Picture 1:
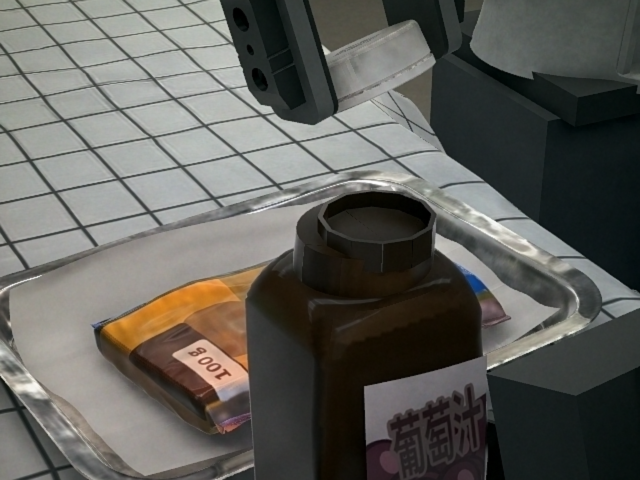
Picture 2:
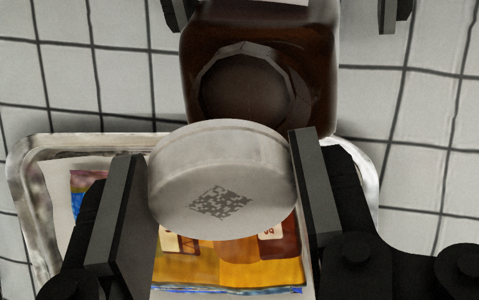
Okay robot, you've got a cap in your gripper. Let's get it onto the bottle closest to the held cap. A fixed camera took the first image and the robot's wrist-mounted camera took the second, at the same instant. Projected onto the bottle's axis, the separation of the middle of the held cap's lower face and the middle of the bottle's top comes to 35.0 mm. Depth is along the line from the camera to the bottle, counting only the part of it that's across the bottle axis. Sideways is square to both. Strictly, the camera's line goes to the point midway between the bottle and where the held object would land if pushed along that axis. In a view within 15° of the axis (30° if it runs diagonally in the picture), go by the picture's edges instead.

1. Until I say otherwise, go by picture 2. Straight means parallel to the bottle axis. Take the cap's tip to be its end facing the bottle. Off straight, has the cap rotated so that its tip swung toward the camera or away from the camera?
Toward the camera
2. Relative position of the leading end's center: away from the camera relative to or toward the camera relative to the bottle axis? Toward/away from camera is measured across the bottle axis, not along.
Away
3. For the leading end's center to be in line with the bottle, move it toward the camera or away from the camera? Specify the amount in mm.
Toward, 5 mm
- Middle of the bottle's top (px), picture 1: (377, 215)
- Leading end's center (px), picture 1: (369, 91)
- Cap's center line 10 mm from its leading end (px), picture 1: (354, 57)
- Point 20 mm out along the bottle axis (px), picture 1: (379, 149)
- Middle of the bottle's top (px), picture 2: (243, 99)
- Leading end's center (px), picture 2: (221, 165)
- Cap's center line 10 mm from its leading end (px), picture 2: (223, 197)
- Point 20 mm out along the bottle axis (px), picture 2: (231, 124)
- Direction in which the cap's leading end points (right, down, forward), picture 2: [-0.08, -0.79, 0.61]
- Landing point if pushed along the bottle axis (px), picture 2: (243, 114)
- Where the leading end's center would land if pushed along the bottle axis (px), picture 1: (367, 207)
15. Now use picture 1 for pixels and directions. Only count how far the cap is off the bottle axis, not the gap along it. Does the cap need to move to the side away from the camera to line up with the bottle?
No
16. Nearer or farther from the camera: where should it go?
nearer
